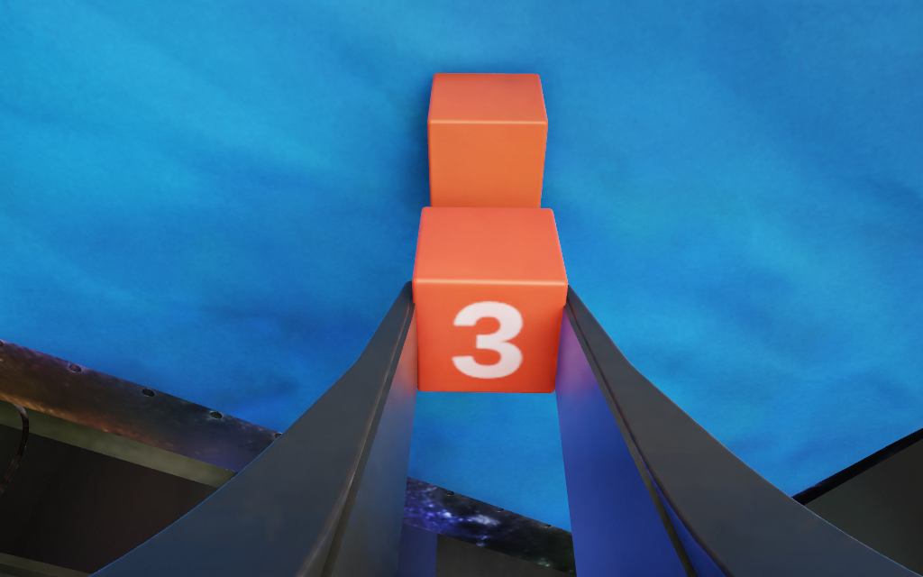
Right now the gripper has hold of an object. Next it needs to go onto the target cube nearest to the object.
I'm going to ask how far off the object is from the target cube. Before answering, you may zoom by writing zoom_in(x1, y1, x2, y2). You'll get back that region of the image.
zoom_in(300, 50, 670, 420)
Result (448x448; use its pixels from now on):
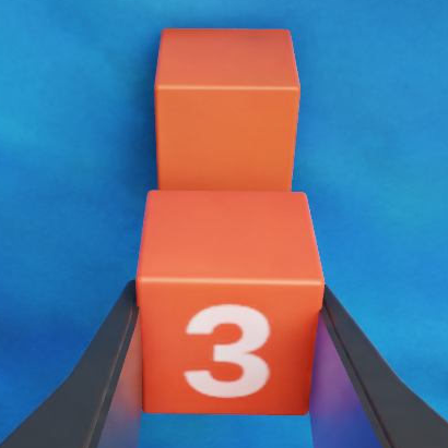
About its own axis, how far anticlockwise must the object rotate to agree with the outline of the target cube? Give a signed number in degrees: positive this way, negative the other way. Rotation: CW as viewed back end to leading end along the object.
0
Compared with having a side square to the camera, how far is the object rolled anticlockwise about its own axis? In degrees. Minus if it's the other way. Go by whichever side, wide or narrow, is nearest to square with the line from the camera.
-3
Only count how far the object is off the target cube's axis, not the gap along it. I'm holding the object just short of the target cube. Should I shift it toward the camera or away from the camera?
I should shift it toward the camera.
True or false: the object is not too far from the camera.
False
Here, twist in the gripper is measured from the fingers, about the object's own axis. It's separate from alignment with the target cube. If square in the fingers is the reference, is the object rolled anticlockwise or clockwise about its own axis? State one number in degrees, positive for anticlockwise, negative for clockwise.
0
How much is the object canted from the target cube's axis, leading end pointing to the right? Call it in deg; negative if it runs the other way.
0
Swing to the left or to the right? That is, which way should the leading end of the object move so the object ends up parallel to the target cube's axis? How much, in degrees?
0°
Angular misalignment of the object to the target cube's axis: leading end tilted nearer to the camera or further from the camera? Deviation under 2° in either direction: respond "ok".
further
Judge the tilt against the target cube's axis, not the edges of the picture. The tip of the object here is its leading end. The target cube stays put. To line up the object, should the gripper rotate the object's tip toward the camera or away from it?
Rotate the tip 5° toward the camera.
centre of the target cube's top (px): x=225, y=150
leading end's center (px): x=224, y=255
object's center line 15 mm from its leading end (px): x=226, y=300
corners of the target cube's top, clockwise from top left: x=153, y=85, x=302, y=86, x=290, y=209, x=157, y=207
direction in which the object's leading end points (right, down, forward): [0.01, -0.58, 0.81]
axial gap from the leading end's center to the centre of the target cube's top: 25 mm
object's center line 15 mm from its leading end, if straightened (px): x=225, y=306
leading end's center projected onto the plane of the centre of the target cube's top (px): x=223, y=186
